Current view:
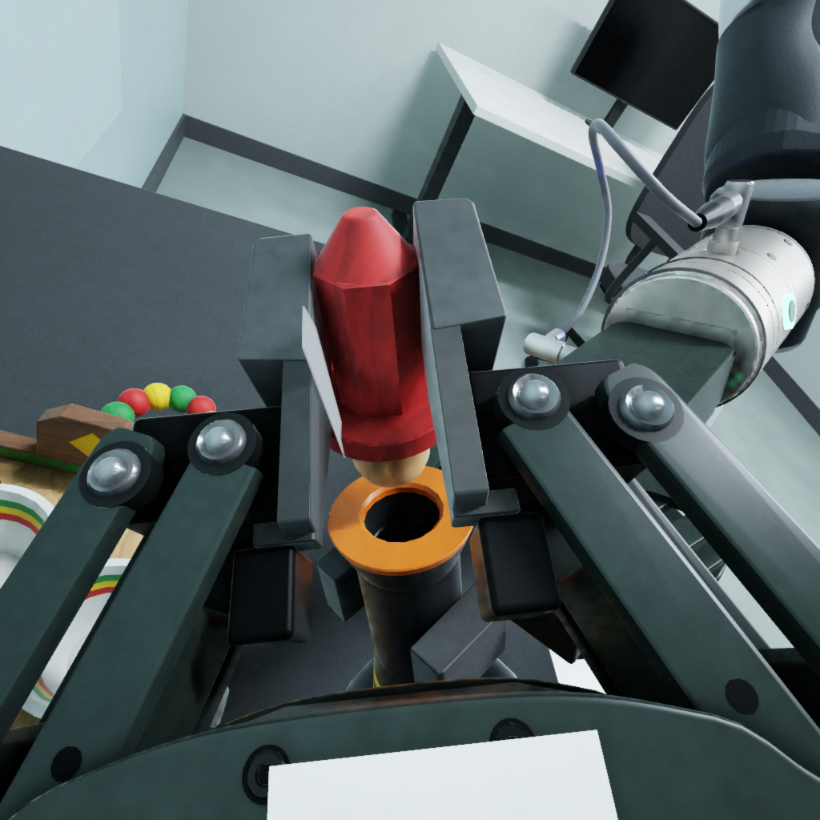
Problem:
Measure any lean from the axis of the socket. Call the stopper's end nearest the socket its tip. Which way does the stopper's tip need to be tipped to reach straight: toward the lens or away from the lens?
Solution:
Toward the lens, by 13°.

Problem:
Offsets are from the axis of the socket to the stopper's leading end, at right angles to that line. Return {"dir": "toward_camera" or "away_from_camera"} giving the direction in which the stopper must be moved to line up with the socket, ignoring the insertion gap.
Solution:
{"dir": "toward_camera"}

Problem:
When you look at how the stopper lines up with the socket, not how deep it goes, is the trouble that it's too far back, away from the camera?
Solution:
Yes

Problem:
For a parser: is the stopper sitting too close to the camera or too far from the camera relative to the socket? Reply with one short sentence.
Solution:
It is too far from the camera.
